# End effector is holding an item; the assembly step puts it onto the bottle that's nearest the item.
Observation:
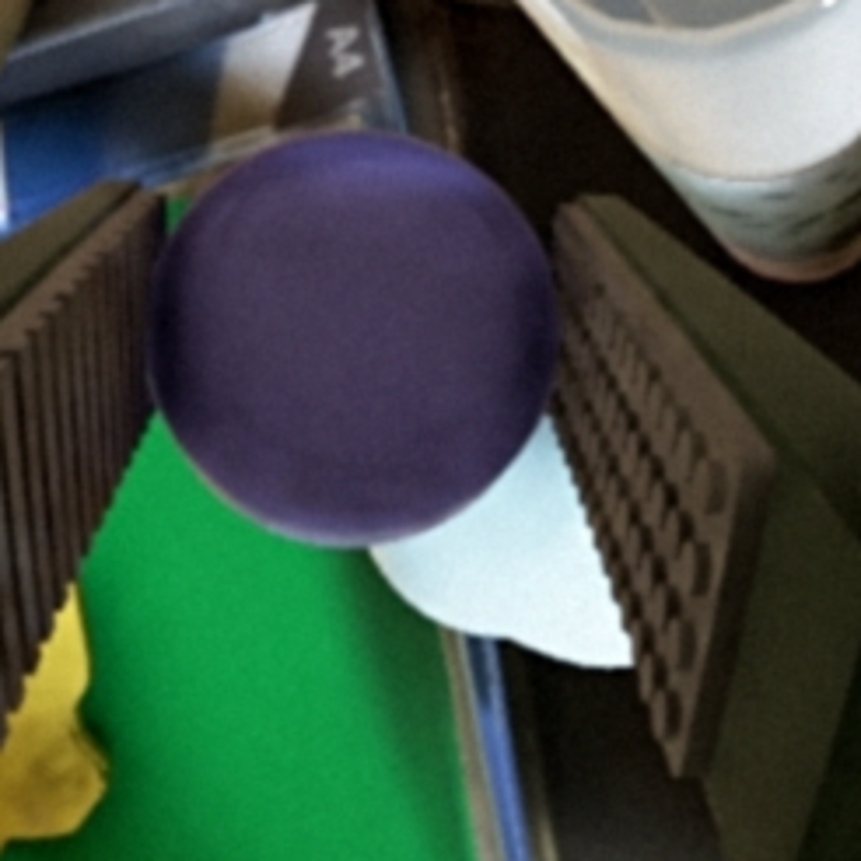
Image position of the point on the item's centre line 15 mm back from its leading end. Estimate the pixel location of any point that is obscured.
(353, 315)

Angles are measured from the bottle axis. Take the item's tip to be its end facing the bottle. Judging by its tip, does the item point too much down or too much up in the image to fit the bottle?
down

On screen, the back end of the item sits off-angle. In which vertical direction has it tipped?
Up

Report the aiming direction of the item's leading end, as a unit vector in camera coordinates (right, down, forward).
[-0.04, 0.18, 0.98]

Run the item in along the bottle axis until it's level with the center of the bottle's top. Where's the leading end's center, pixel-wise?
(419, 362)

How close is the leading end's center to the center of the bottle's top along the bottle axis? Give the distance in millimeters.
21 mm

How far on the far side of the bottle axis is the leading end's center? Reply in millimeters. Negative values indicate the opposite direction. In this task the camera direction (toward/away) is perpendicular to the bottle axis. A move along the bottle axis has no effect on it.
9

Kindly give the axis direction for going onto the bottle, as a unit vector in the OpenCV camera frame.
[0.39, -0.03, 0.92]

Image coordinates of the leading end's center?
(350, 355)

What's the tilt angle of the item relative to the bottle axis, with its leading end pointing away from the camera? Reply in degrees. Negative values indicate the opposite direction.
26

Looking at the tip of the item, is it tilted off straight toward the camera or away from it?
Away

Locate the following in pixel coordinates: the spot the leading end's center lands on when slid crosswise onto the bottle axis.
(434, 496)

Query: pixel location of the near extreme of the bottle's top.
(645, 482)

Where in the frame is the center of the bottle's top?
(493, 484)
